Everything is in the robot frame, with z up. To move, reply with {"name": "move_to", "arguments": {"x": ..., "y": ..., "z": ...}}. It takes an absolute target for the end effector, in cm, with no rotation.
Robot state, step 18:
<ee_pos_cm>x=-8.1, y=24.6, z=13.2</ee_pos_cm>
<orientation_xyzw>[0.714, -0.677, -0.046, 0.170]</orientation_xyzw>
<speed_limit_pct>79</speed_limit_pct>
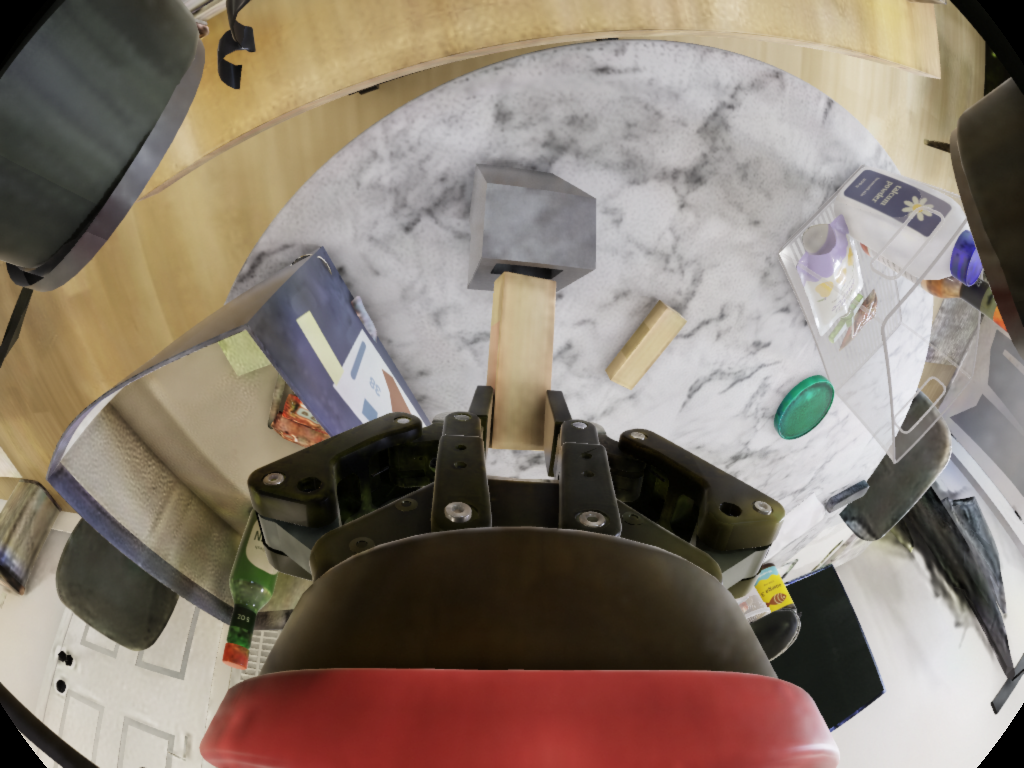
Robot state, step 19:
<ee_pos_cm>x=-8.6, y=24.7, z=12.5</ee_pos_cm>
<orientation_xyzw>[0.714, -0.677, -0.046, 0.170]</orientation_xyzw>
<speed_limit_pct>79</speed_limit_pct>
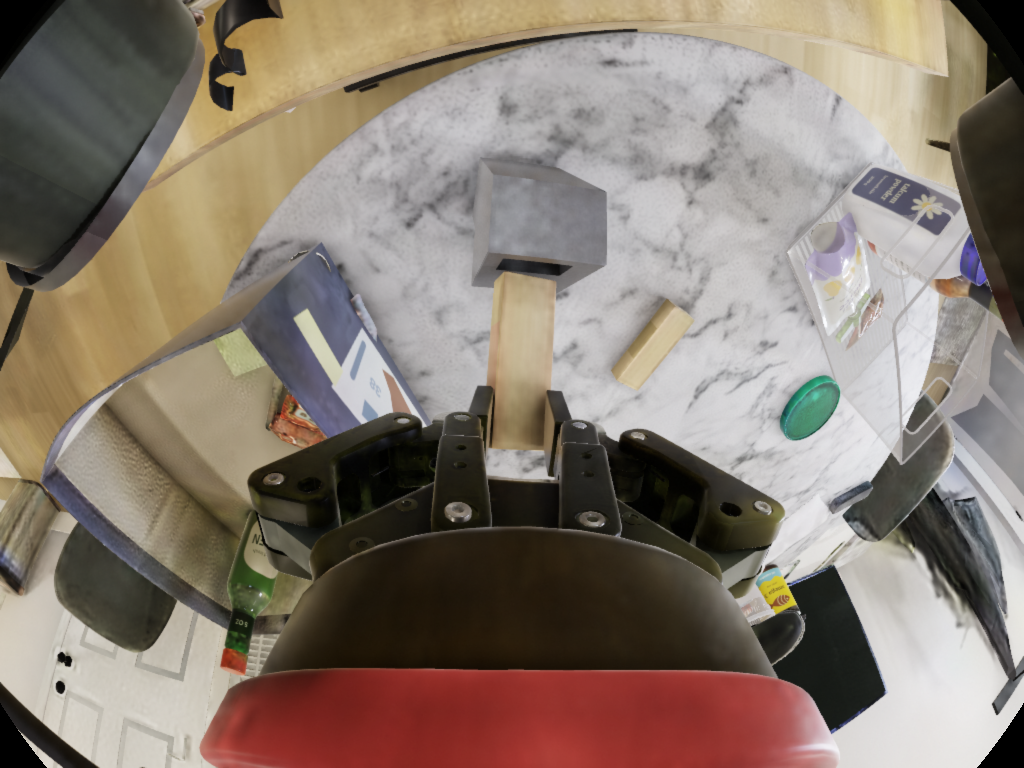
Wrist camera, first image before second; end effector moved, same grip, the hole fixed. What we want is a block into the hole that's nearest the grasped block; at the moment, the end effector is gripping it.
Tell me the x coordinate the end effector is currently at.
-8.6
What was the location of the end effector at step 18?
x=-8.1, y=24.6, z=13.2
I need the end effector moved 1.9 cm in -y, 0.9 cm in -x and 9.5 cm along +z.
{"name": "move_to", "arguments": {"x": -9.5, "y": 22.8, "z": 22.0}}
